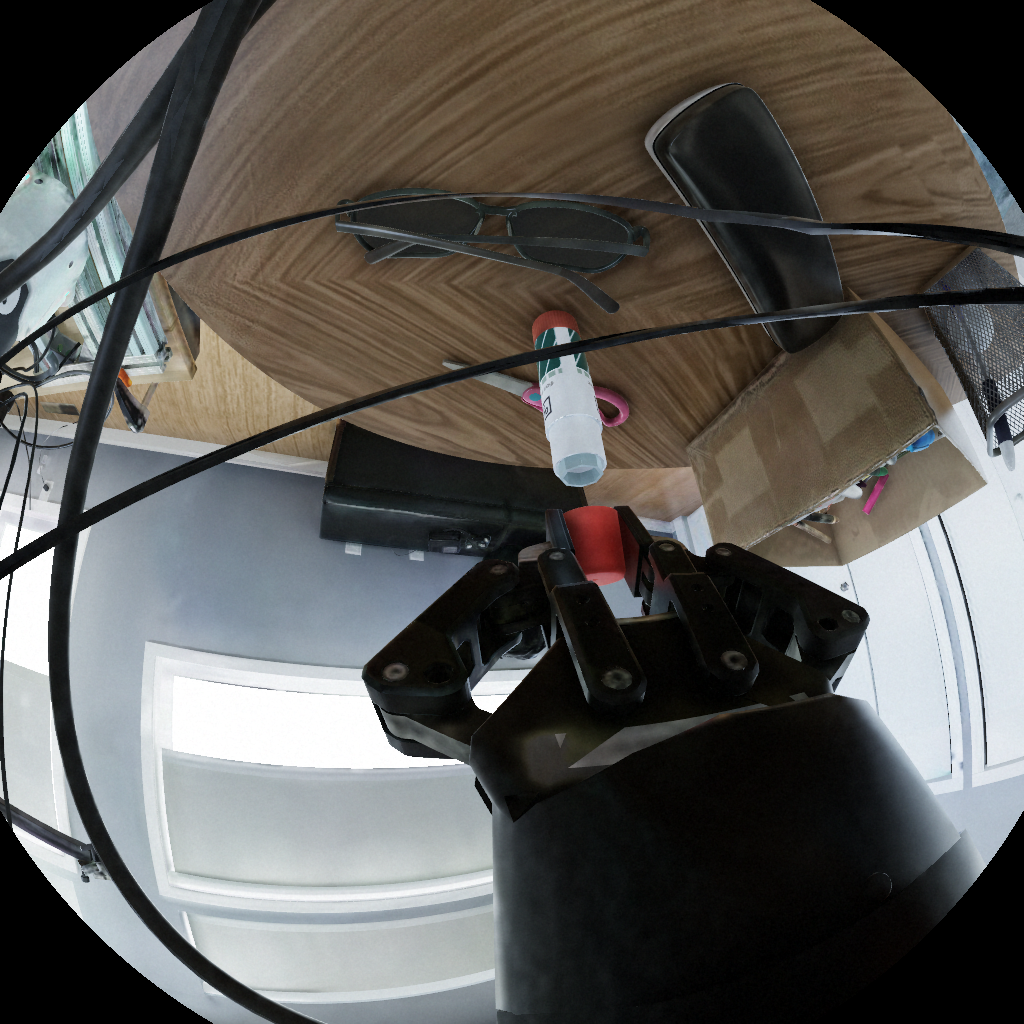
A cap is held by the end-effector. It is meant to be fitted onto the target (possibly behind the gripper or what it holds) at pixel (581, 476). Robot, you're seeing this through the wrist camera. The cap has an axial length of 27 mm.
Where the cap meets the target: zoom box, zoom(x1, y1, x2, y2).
zoom(510, 420, 680, 590)
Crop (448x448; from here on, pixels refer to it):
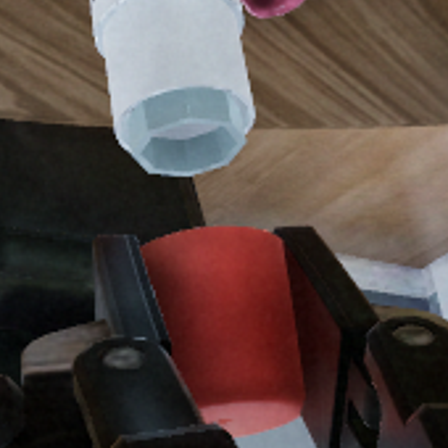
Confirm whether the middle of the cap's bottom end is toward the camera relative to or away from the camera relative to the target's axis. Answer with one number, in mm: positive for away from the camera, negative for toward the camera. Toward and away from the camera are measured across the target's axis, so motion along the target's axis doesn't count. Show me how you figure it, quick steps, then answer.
Leading end at [204, 260], target at [188, 148]
Gap along the axis ≈ 18.4 mm
Pushed straight on, it lands at [189, 160]
Its miss has a component of 11.7 px away from the camera
Scale that way ≈ 3.02 px/mm
Offset = 11.7 / 3.02 = 3.9 mm
Answer: 3.9
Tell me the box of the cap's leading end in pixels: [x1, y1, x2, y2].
[122, 224, 285, 291]
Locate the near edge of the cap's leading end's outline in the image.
[199, 226]
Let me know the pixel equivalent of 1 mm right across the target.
6.1
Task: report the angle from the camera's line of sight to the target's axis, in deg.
60 degrees
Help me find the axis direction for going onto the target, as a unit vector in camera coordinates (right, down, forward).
[-0.05, -0.90, 0.44]
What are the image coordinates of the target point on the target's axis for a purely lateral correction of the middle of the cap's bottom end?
[204, 250]
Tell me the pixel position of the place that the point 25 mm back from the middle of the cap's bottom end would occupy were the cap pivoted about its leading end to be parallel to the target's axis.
[224, 411]
